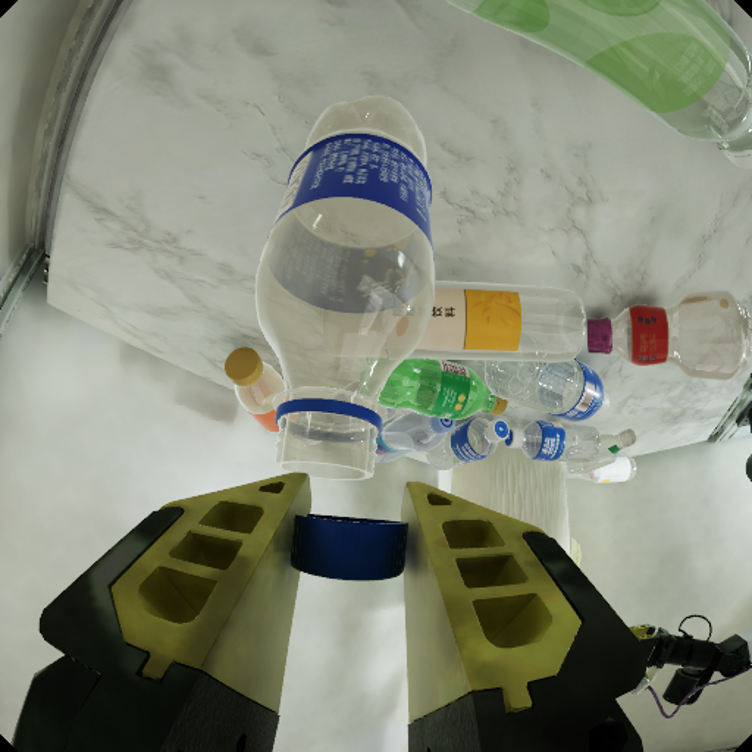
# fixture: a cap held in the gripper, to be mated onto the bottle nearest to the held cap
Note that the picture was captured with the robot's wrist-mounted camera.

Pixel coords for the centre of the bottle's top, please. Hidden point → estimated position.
[323, 472]
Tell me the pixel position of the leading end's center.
[349, 519]
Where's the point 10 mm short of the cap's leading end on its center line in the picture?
[346, 559]
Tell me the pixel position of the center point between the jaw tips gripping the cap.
[351, 493]
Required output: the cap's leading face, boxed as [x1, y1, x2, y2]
[290, 512, 408, 523]
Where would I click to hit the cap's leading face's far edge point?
[347, 516]
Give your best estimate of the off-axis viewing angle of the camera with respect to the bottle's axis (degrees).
81°
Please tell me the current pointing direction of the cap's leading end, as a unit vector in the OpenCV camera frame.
[0.07, -0.93, 0.36]
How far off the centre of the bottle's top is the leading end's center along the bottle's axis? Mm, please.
11.1 mm
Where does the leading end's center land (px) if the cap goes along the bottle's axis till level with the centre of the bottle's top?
[353, 474]
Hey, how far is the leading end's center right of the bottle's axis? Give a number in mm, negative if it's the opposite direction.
+7.3
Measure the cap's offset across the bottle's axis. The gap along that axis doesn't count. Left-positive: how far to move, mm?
7.3 mm
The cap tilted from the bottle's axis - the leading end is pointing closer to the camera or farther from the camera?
closer
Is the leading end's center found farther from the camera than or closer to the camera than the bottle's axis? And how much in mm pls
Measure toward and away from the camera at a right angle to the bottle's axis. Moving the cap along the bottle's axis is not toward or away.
Can't tell exactly from this view: somewhere between 5.0 mm closer and 5.0 mm farther. A closer look or another angle would help.
